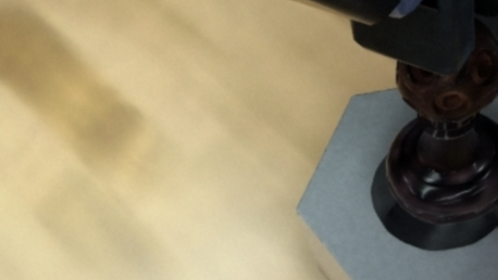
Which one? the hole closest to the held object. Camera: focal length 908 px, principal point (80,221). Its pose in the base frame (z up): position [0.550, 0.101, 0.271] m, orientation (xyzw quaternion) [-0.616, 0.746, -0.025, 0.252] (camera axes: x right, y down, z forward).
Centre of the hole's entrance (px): (439,189)
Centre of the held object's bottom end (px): (449,175)
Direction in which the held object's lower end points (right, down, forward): [0.35, 0.46, 0.81]
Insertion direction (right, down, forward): [0.34, 0.35, 0.87]
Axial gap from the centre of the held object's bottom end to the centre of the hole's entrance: 1.9 mm
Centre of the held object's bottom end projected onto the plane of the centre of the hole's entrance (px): (449,178)
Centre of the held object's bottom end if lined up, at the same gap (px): (439,186)

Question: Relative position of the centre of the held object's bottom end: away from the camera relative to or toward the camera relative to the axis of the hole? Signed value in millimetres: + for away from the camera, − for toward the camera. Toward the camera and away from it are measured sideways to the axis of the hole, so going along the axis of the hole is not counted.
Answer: 2.9

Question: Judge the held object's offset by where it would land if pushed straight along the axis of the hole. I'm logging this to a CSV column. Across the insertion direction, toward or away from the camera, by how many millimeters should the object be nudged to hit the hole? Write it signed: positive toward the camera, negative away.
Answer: 2.9

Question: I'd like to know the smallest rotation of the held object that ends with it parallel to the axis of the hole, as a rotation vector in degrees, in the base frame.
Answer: [0, -8, 0]

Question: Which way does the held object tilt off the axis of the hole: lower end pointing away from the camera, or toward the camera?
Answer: Toward

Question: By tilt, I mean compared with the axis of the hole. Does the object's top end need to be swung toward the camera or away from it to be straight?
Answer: The top end needs to be swung toward the camera.

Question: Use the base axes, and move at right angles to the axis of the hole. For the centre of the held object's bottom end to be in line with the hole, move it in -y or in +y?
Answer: +y

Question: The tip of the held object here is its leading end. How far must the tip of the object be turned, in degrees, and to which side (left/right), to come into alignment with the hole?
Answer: 2 degrees, left

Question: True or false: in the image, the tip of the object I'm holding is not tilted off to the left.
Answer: True

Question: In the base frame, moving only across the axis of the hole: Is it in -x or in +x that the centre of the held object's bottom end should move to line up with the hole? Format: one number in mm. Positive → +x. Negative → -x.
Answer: -2.2

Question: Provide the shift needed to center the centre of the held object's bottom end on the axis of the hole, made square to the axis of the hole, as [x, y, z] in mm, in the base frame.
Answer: [-2.2, 2.9, 0.0]
